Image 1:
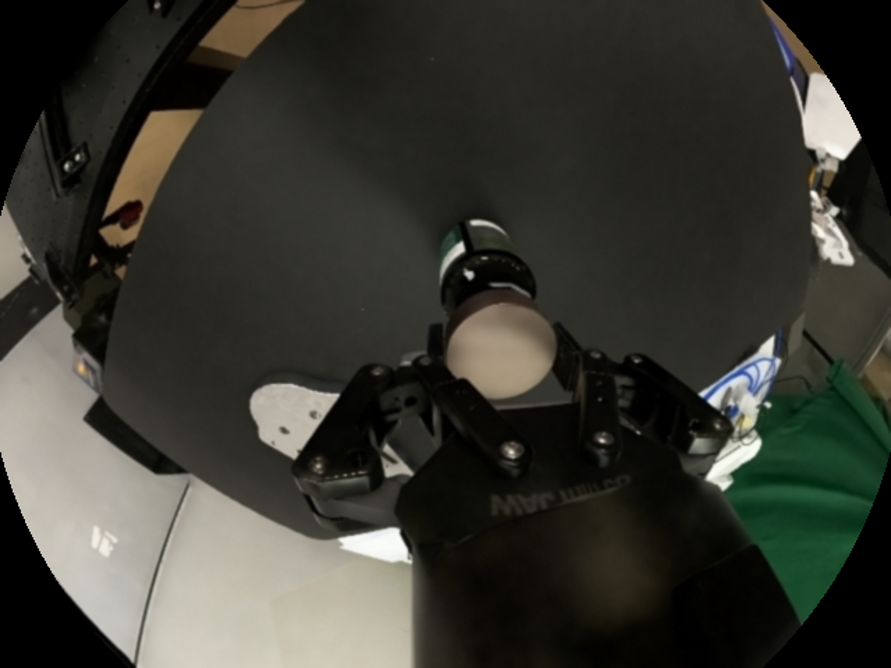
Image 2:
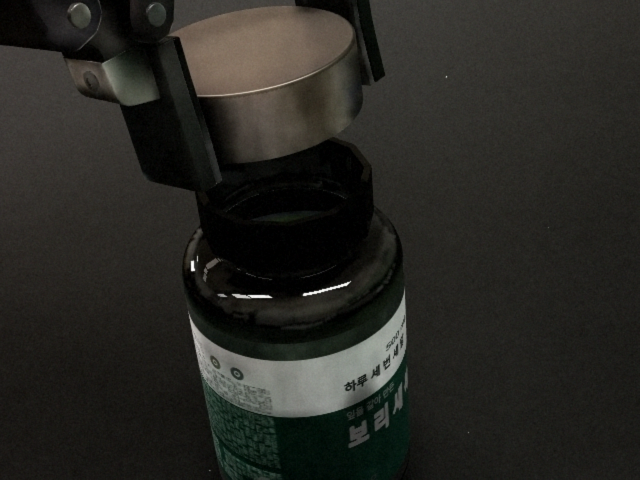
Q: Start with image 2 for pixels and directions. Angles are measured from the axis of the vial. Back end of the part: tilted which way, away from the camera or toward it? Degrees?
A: Away from the camera, 3°
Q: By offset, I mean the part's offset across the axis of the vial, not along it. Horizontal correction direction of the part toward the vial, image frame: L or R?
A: R
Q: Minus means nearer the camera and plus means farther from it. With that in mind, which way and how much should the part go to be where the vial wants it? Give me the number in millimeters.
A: +0.8 mm
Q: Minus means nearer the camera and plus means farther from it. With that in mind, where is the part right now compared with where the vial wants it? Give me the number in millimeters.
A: -0.8 mm
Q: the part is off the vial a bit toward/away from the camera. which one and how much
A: toward, 0.8 mm
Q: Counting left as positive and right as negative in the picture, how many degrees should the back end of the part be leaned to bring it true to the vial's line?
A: -4°
